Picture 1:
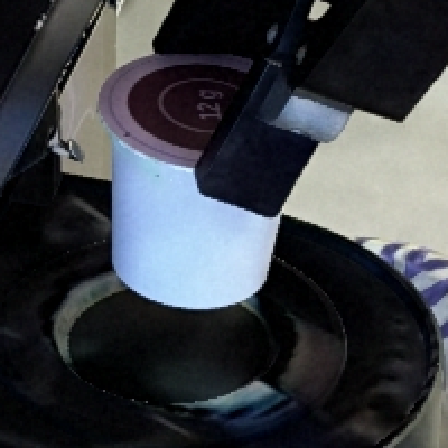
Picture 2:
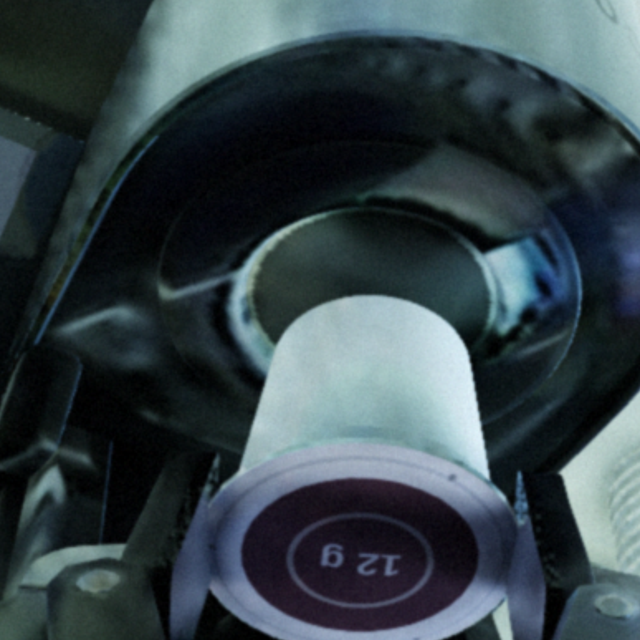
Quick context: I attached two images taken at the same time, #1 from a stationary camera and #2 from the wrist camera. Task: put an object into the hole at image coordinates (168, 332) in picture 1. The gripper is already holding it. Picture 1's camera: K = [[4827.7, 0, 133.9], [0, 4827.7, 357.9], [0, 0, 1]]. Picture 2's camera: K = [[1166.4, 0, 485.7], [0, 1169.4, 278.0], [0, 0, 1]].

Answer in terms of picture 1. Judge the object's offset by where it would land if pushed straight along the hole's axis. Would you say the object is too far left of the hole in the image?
No
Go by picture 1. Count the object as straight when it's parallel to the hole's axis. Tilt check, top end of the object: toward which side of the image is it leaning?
Right
